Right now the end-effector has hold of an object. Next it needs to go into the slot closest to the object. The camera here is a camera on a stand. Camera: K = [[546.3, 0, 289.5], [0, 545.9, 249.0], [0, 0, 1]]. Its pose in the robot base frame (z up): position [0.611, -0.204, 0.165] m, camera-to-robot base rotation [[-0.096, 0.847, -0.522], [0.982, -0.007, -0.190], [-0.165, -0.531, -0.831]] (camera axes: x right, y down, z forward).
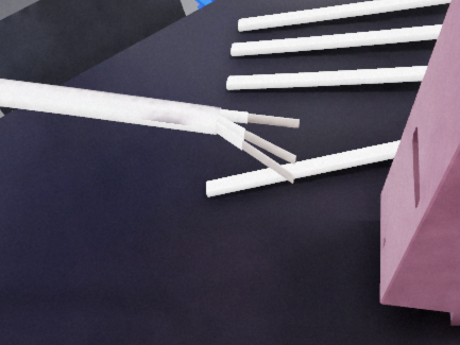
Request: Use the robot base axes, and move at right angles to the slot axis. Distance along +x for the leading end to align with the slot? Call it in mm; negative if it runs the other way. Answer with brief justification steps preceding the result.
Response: Move toward the bottom of the picture ≈ 0.3 mm, along [0.75, -0.16, -0.65]
Move to the far side ≈ 11.0 mm, along [-0.67, -0.18, -0.72]
x: 0.3 × 0.75 + 11.0 × -0.67 = -7.1 mm
Final answer: -7.1

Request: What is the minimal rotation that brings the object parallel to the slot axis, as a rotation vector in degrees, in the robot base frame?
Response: [0, 0, -1]

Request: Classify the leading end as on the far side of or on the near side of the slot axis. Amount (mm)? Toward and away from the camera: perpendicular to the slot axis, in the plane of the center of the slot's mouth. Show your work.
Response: Leading end at (296, 150), slot at (416, 166)
Gap along the axis ≈ 31.0 mm
Pushed straight in, it lands at (426, 166)
Its miss has a component of 10.5 px to the near side
Scale that way ≈ 0.95 px/mm
Offset = 10.5 / 0.95 = 11.1 mm
Final answer: Near side, 11.1 mm

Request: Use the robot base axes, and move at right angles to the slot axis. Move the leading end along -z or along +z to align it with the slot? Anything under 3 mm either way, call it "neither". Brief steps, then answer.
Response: Move toward the bottom of the picture ≈ 0.3 mm, along [0.75, -0.16, -0.65]
Move to the far side ≈ 11.0 mm, along [-0.67, -0.18, -0.72]
z: 0.3 × -0.65 + 11.0 × -0.72 = -8.1 mm
Final answer: -z

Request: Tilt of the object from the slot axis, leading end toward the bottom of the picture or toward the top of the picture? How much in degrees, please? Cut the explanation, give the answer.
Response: Up, 1°

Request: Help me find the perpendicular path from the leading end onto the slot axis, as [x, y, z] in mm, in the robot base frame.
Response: [-7.2, -2.1, -8.2]

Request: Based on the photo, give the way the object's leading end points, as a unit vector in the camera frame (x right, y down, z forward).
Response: [0.99, 0.11, 0.02]
